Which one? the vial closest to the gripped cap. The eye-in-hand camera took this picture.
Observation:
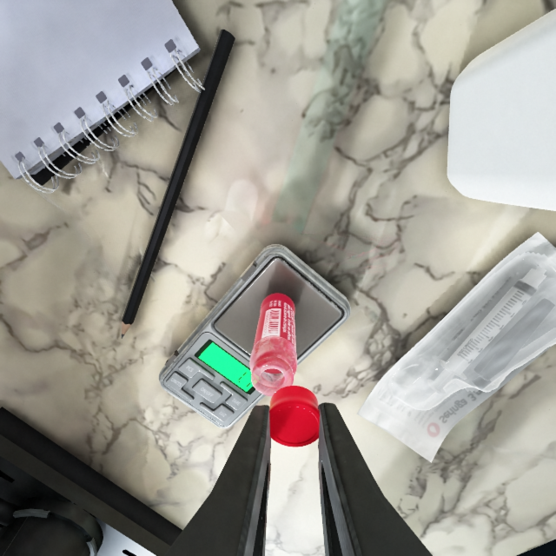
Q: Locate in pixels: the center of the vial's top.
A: [272, 380]
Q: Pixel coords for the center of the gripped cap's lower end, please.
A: [294, 404]
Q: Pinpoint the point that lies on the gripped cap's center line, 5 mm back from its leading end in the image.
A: [294, 416]
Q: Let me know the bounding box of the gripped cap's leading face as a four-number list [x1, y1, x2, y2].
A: [270, 384, 318, 422]
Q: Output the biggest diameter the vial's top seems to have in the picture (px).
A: 43 px
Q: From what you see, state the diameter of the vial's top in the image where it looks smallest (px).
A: 35 px
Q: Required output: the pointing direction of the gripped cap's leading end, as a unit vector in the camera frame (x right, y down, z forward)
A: [0.04, -0.35, 0.94]
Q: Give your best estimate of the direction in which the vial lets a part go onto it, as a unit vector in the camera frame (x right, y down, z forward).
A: [0.03, -0.34, 0.94]
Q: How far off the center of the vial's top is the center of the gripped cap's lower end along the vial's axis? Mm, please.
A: 9.9 mm
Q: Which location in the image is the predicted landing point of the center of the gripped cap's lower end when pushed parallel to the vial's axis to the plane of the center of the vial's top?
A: [293, 384]
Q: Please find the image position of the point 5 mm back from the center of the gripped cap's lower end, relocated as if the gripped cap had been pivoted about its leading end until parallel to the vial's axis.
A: [294, 415]
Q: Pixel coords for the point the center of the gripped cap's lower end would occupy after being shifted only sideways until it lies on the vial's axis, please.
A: [270, 399]
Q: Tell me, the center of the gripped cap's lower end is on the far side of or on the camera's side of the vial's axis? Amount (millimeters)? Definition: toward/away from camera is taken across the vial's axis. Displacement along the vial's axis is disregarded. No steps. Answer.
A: Far side, 1.6 mm
